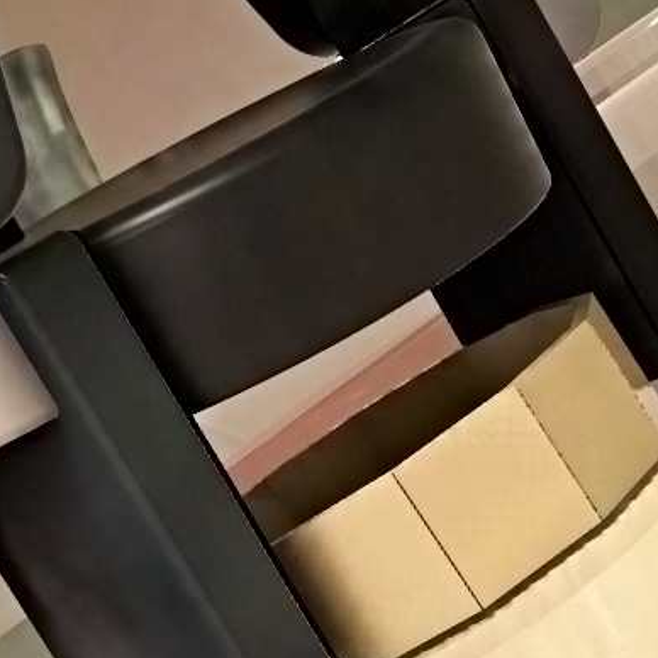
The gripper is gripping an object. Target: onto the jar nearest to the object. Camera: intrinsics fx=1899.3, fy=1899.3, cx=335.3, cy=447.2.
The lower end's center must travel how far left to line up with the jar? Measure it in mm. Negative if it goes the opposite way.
-0.4
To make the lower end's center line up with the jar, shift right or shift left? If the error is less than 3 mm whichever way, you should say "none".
none
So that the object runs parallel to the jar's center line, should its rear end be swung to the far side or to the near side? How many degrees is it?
5° to the far side
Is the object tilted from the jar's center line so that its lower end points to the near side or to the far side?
Far side
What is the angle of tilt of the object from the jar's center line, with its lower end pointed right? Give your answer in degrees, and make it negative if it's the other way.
-5
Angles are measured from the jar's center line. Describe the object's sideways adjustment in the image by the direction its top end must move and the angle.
Left, 5°
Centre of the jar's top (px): (369, 438)
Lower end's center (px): (283, 318)
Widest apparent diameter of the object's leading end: 602 px
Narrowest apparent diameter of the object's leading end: 86 px
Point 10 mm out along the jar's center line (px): (301, 337)
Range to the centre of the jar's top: 15.5 cm
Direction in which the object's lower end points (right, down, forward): [0.47, 0.86, 0.21]
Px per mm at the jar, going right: 12.2
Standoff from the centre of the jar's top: 12.0 mm
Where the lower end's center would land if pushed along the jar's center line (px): (365, 440)
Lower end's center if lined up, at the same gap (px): (287, 316)
